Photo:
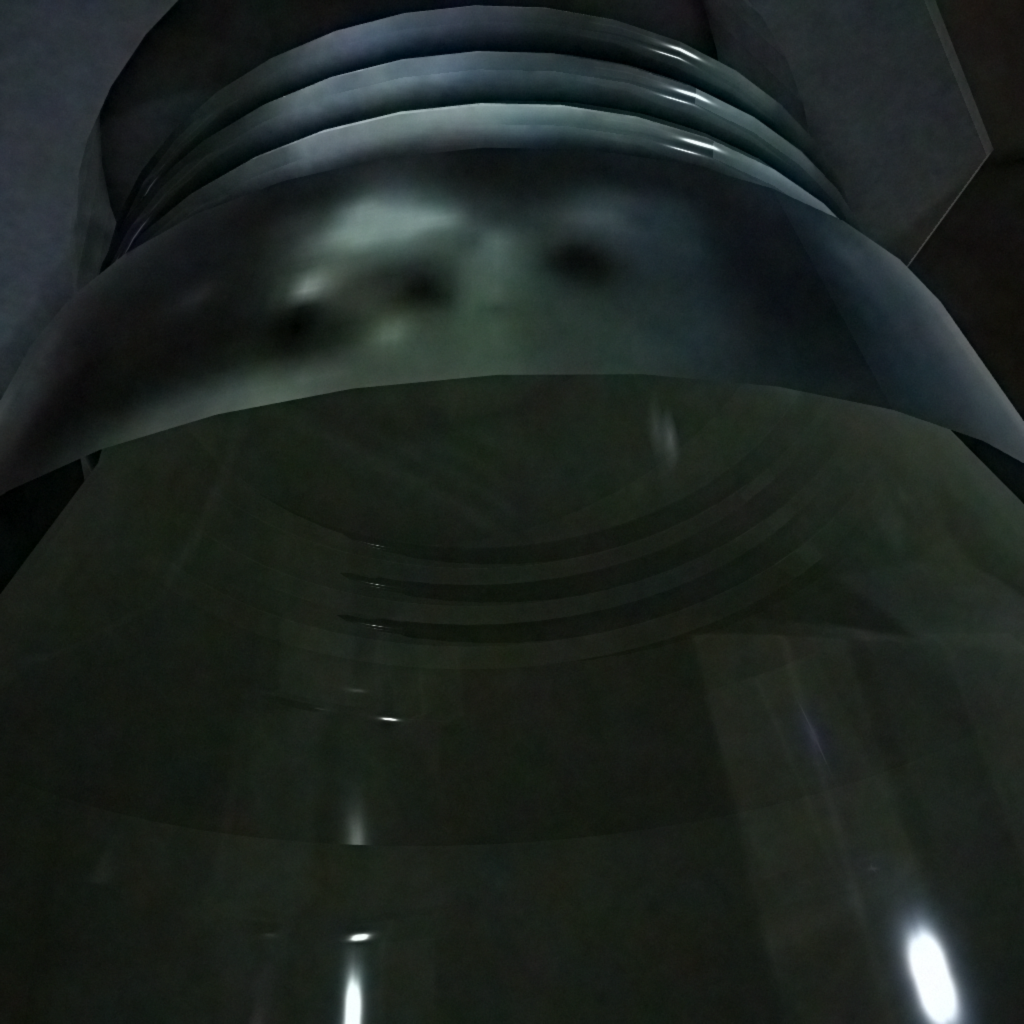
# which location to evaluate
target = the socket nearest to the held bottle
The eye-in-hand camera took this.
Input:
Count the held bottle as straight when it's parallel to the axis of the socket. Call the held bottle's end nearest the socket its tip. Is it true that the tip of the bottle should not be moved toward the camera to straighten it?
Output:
Yes
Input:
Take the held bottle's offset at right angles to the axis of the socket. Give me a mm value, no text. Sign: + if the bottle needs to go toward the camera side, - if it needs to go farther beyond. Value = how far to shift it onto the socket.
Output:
-0.6
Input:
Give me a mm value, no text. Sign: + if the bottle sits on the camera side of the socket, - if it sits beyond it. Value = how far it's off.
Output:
0.6
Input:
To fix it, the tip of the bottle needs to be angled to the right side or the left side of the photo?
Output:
It needs to be angled to the left side.
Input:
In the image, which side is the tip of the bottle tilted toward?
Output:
Right
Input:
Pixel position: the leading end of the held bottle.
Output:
[491, 375]
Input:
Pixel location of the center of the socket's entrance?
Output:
[471, 320]
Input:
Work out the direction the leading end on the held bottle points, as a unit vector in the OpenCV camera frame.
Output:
[-0.05, -0.83, 0.55]
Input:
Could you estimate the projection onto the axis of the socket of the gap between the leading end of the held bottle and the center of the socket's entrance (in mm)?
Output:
9.1 mm
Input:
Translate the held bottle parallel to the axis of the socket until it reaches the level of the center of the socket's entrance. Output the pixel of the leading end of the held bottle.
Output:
[472, 314]
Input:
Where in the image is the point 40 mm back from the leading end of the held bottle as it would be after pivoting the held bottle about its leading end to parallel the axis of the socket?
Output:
[631, 821]
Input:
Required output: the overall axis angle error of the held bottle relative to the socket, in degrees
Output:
12°
